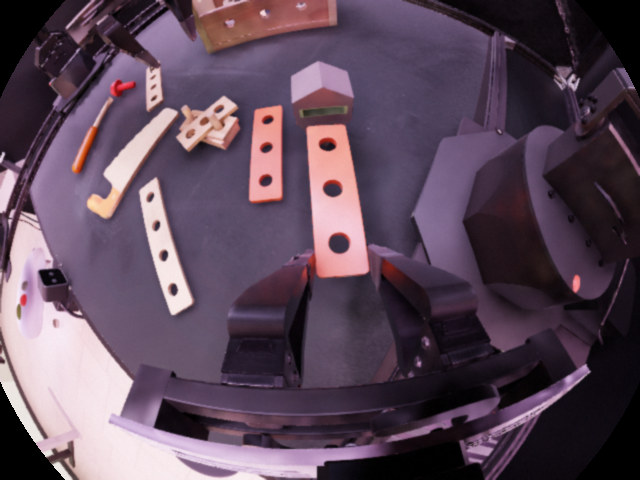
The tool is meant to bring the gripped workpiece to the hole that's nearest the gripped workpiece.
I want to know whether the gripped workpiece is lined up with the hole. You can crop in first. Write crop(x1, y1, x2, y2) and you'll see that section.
crop(180, 80, 410, 310)
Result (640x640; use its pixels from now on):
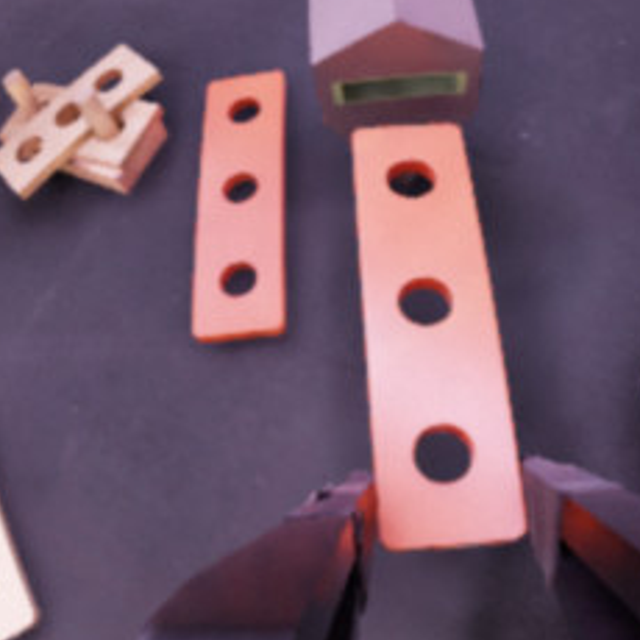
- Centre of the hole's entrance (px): (399, 87)
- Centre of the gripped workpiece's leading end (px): (405, 132)
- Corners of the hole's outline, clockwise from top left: (341, 83), (457, 73), (456, 92), (344, 102)
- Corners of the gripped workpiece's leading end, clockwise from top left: (353, 128), (457, 122), (456, 136), (354, 142)
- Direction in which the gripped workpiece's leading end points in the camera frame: [-0.08, -0.96, 0.27]
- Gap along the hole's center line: 13 mm
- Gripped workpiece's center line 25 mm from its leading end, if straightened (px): (415, 207)
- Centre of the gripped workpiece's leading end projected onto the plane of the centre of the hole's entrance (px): (400, 96)
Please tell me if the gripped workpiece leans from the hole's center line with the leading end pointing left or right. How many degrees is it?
0°
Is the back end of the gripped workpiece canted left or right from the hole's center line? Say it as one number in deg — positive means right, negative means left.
0
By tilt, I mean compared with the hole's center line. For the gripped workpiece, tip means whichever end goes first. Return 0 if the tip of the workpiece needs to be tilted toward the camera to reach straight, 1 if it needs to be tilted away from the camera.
0
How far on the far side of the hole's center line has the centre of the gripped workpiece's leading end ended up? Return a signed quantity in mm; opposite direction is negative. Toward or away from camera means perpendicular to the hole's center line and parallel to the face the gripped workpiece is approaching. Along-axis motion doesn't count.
+4
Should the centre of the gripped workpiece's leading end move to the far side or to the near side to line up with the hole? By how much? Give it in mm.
Near side, 4 mm
